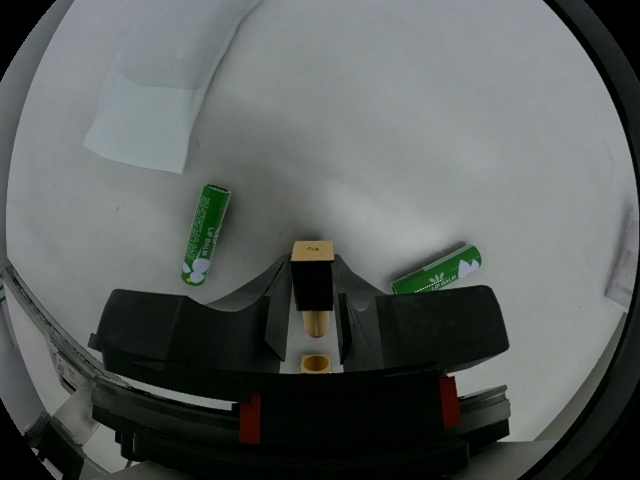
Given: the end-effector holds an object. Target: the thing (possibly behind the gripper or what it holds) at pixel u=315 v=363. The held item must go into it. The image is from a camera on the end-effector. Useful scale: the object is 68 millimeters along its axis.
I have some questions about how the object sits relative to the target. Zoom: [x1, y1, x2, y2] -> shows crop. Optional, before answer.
[220, 220, 390, 390]
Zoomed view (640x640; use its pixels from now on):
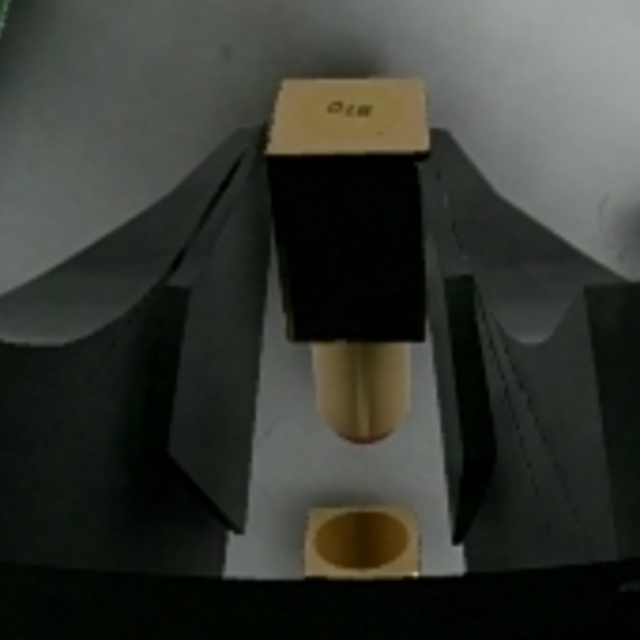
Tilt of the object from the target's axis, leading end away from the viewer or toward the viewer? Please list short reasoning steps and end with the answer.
If it were straight, the object would be seen about 57° from end-on
It's seen about 42° from end-on
Its tail end leans 57 - 42 = 15° toward the viewer, so its leading end points away from the viewer
Answer: away
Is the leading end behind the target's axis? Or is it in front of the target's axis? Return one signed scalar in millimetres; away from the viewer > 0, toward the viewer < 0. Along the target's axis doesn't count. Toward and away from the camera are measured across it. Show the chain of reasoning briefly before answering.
Leading end at (364, 422), target at (361, 539)
Gap along the axis ≈ 27.3 mm
Pushed straight in, it lands at (371, 529)
Its miss has a component of 9.0 px away from the viewer
Scale that way ≈ 3.06 px/mm
Offset = 9.0 / 3.06 = 2.9 mm
Answer: 2.9
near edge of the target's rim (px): (363, 570)
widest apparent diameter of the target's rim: 96 px
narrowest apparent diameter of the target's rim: 59 px
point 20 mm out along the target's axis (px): (355, 462)
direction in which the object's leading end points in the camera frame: [0.03, 0.89, 0.45]
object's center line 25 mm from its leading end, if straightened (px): (357, 307)
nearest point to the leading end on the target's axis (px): (353, 431)
